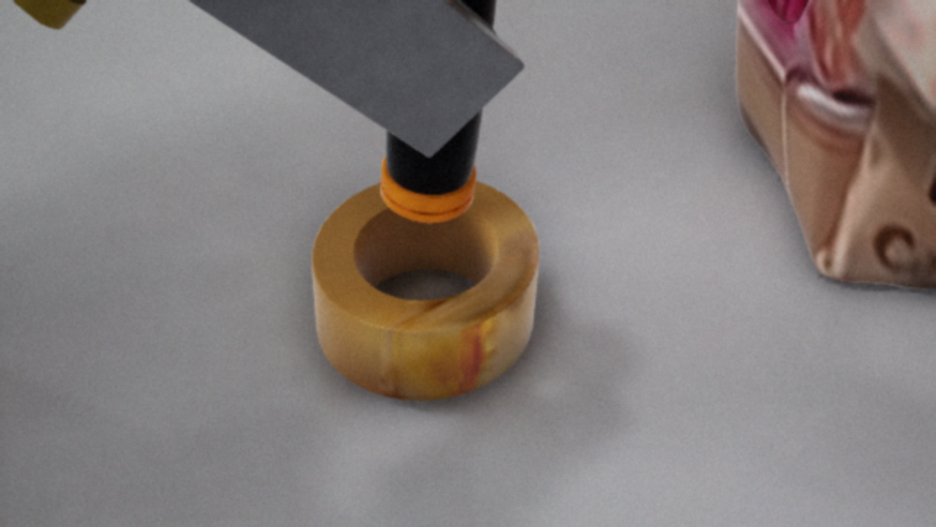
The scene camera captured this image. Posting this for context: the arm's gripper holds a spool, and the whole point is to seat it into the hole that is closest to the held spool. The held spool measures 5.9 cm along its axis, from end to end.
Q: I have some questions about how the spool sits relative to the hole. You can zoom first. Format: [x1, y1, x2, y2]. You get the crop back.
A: [290, 100, 570, 380]
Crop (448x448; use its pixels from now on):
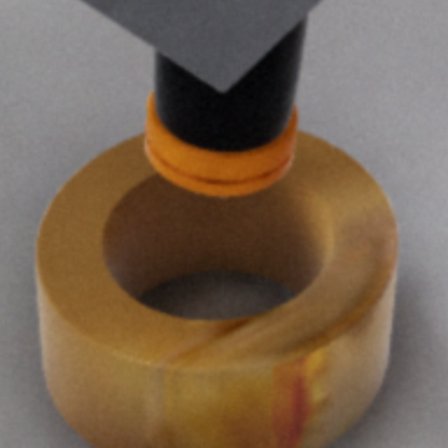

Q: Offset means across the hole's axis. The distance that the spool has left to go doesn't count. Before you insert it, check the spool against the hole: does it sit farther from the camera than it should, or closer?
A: Farther

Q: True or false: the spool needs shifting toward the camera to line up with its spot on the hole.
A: True

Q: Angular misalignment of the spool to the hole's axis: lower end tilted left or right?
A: Left

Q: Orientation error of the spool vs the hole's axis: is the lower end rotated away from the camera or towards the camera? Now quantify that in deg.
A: Towards, 1°
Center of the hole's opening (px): [217, 237]
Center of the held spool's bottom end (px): [219, 148]
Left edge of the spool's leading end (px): [144, 144]
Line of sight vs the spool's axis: 49°
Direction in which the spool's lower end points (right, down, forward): [-0.10, 0.71, 0.70]
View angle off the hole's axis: 45°
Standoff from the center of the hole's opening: 14.1 mm
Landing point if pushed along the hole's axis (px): [219, 232]
